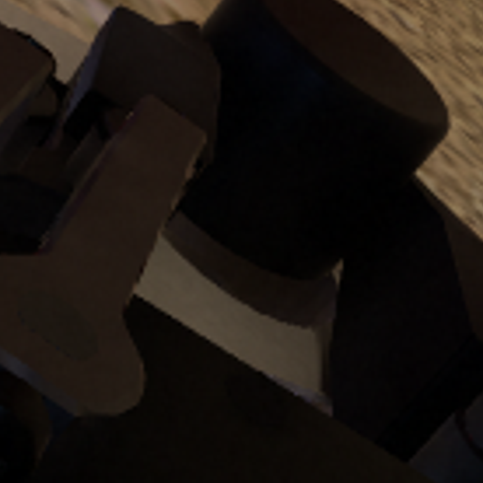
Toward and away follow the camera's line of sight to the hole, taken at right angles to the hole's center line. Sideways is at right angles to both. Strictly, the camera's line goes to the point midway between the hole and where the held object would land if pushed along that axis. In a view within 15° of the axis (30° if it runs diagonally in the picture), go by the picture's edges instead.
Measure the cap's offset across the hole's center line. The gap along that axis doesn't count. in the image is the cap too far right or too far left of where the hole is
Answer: too far left

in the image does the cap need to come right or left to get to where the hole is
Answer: right

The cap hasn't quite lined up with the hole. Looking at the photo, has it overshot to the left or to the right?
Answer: It has overshot to the left.

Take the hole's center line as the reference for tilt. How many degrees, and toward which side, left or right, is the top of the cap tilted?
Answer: 4 degrees, left

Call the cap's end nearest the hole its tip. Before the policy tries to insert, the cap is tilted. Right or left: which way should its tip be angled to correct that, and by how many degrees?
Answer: Left, 4 degrees

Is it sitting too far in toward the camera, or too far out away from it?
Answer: Too far out away from it

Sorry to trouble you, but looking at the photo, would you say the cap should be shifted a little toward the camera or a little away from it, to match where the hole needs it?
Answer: toward
